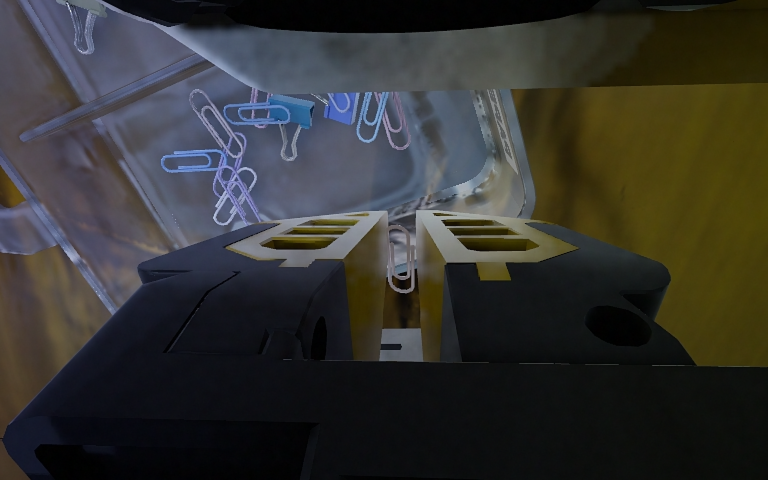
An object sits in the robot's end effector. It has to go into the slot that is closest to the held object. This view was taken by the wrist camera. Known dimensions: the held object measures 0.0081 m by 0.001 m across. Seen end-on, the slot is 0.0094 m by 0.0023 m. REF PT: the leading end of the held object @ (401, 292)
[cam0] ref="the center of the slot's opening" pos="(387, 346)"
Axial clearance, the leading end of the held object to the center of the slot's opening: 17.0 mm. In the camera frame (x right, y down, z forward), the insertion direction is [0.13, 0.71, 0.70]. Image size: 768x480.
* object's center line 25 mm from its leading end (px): (399, 235)
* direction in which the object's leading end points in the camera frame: [0.05, 0.69, 0.72]
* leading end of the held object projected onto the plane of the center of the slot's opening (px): (406, 323)
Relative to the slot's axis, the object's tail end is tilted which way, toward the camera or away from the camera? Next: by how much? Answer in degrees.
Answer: toward, 2°
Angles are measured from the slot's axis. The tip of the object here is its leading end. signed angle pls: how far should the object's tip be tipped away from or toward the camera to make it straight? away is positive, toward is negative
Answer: -2°
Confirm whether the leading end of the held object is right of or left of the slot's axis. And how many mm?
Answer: right, 7.6 mm
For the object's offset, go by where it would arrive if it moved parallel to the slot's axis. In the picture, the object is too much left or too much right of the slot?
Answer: Too much right
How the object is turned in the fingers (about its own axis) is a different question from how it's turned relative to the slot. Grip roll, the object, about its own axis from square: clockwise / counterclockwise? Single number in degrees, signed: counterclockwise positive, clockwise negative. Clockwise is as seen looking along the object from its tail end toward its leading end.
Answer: -14
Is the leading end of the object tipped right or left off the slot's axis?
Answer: left
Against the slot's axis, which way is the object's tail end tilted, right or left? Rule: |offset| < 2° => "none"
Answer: right
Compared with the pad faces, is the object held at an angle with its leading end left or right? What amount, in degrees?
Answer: 0°
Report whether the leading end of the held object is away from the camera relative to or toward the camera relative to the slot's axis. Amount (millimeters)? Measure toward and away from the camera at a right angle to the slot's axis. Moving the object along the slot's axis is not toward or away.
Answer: away, 7.3 mm
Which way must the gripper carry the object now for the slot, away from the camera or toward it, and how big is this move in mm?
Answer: Toward the camera, 7.3 mm.
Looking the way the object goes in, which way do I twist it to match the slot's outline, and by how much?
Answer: Counterclockwise, 13°
